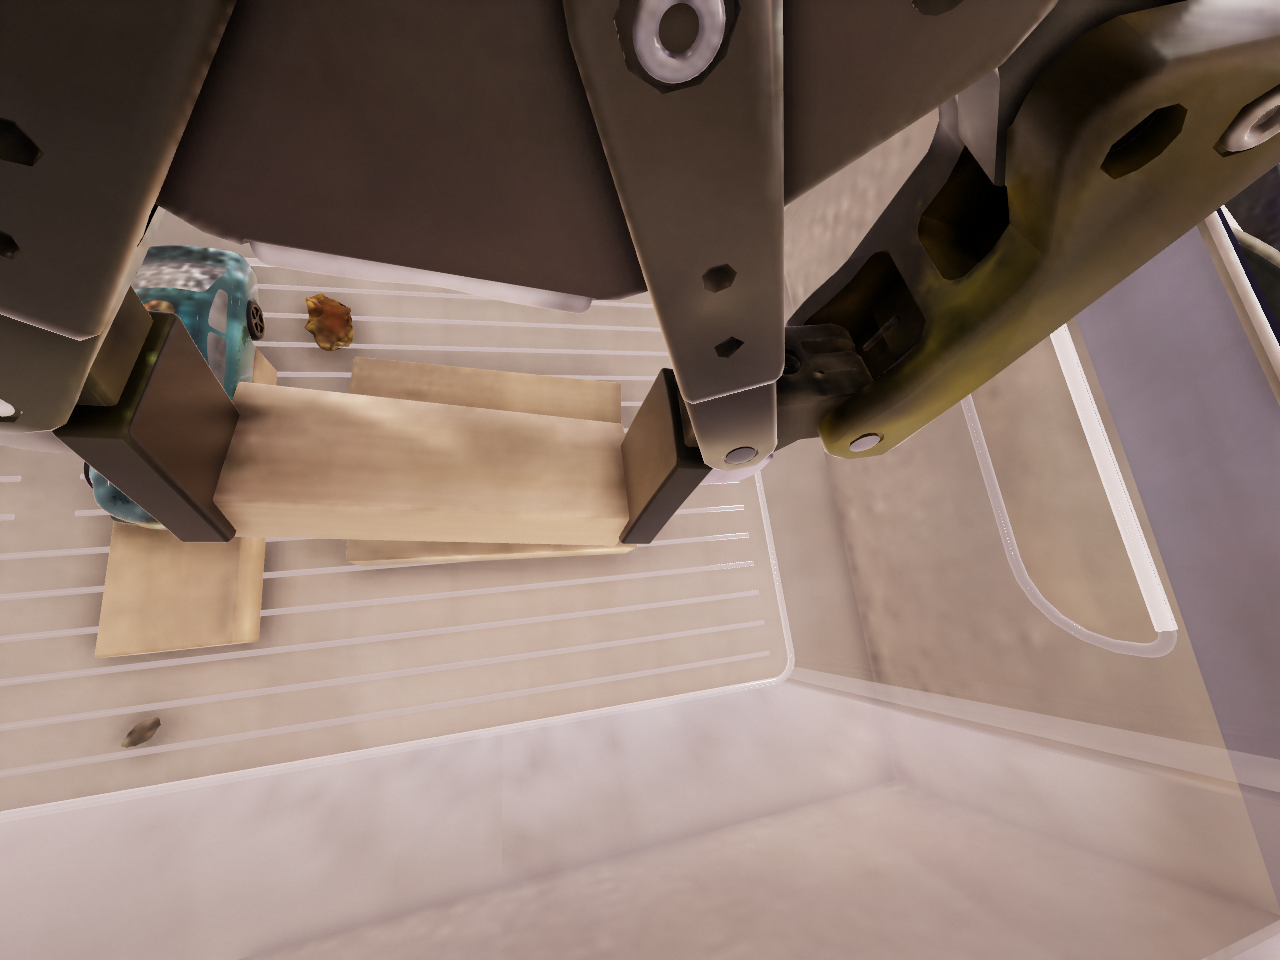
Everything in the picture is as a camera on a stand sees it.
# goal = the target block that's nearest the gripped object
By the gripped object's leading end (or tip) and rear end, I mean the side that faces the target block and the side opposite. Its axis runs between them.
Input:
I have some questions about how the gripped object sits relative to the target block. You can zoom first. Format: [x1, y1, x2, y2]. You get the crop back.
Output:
[60, 180, 770, 890]
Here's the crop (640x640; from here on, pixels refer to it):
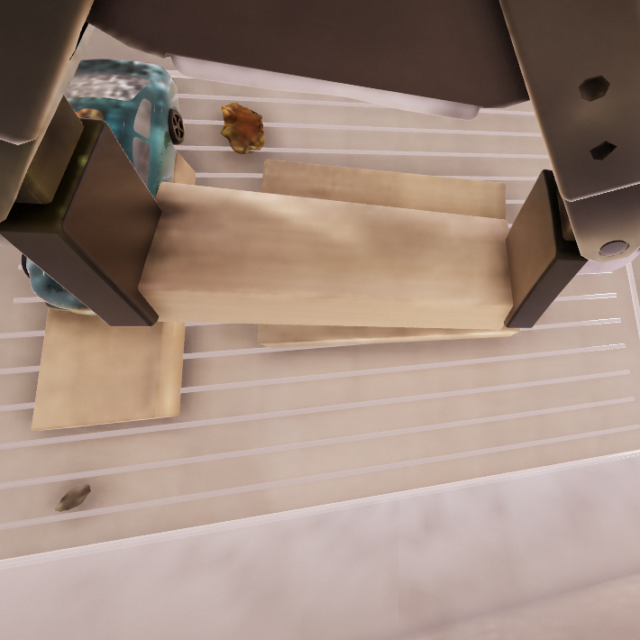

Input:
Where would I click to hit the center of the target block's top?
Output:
(398, 296)

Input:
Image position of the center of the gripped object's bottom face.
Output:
(349, 279)

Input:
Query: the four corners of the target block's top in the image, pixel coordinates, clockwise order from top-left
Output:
(263, 256), (515, 256), (520, 334), (256, 345)

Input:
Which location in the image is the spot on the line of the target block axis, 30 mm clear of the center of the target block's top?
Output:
(397, 271)

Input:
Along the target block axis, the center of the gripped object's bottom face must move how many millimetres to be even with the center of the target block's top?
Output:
Hard to tell from nearly end-on: roughly 16 to 32 mm. A side view would help.

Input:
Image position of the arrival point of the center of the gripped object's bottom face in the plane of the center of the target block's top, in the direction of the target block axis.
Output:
(358, 299)

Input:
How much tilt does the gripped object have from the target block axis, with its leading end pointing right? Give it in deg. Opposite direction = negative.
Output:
-5

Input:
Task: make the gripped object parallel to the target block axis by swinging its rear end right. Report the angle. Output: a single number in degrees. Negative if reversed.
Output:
-5

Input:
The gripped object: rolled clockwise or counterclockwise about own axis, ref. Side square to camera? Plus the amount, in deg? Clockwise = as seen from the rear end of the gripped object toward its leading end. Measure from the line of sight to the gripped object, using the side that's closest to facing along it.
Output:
Clockwise, 1°

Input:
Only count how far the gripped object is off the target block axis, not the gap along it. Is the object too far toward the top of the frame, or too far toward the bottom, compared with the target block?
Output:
Too far toward the bottom

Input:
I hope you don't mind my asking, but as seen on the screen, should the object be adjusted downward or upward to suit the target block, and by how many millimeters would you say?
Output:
Upward, 1.4 mm

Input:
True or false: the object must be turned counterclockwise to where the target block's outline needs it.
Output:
True

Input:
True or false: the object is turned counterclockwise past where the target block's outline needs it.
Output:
False

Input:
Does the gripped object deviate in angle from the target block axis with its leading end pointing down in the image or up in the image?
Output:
Down

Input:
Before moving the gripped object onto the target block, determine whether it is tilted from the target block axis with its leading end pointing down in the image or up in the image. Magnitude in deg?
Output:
Down, 16°
